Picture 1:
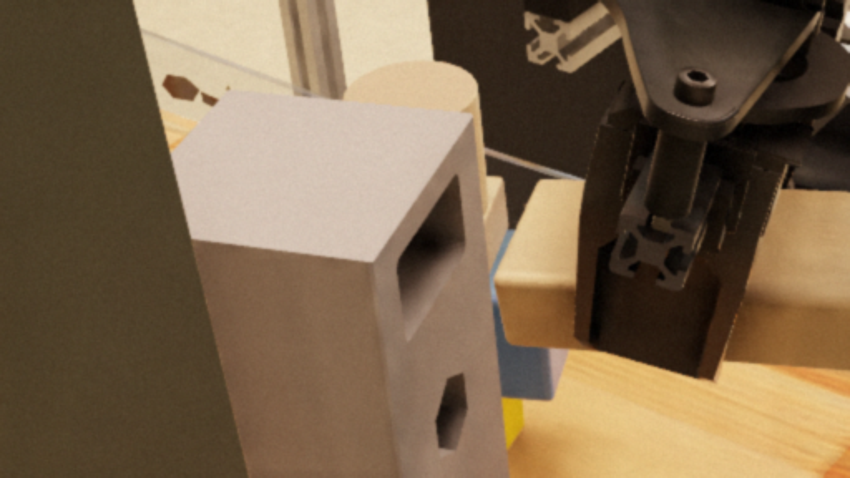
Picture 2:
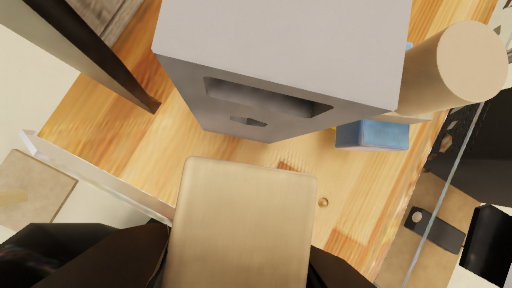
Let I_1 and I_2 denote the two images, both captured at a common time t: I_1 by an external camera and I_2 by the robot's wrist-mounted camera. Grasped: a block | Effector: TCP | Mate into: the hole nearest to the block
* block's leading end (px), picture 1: (520, 260)
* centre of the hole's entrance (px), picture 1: (432, 256)
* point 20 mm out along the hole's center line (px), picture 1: (540, 269)
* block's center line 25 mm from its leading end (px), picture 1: (661, 269)
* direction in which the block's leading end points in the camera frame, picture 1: [-0.93, -0.06, 0.36]
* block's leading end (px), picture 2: (251, 165)
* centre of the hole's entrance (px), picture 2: (264, 100)
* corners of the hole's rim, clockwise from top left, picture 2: (202, 74), (337, 106), (308, 119), (206, 96)
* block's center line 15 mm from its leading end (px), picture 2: (241, 229)
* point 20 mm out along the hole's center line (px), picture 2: (250, 178)
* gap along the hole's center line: 17 mm
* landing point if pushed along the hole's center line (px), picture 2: (264, 98)
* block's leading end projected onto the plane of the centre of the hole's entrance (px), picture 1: (430, 248)

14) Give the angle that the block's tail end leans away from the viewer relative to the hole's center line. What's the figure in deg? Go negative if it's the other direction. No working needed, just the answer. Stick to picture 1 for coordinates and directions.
-1

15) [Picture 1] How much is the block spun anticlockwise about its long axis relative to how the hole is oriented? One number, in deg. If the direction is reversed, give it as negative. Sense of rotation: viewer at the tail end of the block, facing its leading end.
5

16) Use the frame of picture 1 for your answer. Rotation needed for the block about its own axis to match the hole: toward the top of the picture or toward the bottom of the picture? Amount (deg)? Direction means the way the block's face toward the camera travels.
5 deg up

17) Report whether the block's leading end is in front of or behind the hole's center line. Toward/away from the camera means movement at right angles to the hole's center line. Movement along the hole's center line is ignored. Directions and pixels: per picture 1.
in front

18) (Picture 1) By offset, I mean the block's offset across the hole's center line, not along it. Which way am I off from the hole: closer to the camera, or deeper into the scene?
Closer to the camera.

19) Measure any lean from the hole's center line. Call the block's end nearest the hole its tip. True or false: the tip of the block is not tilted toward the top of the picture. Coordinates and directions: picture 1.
True

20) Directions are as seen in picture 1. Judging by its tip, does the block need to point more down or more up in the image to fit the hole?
up

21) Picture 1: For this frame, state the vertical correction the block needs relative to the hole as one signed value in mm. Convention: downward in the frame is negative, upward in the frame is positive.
-1 mm

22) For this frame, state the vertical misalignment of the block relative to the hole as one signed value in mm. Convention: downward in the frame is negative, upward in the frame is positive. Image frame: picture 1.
+1 mm

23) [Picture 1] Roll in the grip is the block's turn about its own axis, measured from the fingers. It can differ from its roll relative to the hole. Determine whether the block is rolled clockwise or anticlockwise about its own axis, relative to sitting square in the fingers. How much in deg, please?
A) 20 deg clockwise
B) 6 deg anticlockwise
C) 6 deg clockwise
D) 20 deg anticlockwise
B

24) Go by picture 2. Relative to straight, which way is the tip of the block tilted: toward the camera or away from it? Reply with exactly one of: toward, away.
away

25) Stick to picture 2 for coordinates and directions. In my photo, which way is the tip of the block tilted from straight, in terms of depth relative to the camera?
Away from the camera
